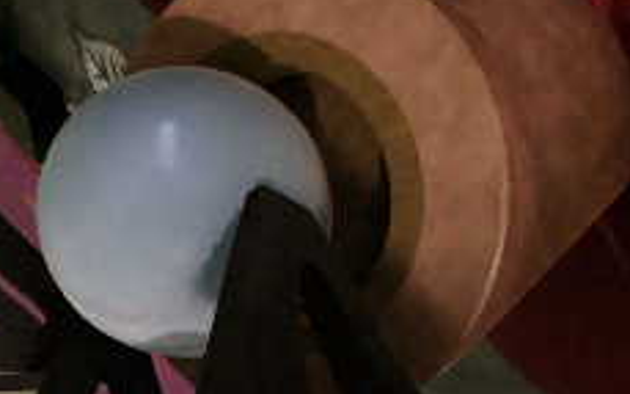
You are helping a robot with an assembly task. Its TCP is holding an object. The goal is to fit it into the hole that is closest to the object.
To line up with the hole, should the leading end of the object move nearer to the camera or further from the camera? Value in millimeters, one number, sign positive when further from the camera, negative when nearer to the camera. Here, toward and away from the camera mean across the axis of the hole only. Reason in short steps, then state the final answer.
Leading end at (220, 208), hole at (264, 199)
Gap along the axis ≈ 10.0 mm
Pushed straight in, it lands at (245, 205)
Its miss has a component of 19.6 px further from the camera
Scale that way ≈ 3.54 px/mm
Offset = 19.6 / 3.54 = 5.5 mm
Answer: -5.5
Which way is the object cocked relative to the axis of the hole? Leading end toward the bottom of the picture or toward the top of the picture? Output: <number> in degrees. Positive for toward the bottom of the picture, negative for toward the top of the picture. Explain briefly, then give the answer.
Leading end at (220, 208)
30 mm back along its center line: (125, 221)
If it were straight, that would be at (126, 218)
The difference has a component of 3.8 px toward the bottom of the picture
At about 5.27 px/mm, that's 3.8 / 5.27 = 0.7 mm
Its tail end leans asin(0.7 / 30) = 1° that way, so its leading end points toward the top of the picture
Answer: -1
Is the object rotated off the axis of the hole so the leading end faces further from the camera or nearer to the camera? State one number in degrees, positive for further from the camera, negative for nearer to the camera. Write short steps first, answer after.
If it were straight, the object would be seen about 37° from end-on
It's seen about 37° from end-on
Its tail end leans 37 - 37 = 0°
Answer: 0
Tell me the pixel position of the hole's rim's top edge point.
(251, 62)
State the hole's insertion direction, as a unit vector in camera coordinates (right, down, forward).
[0.58, -0.13, 0.81]
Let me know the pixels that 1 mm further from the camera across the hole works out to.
3.6
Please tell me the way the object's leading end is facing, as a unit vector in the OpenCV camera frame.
[0.58, -0.16, 0.80]
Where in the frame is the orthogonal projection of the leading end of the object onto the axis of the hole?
(239, 201)
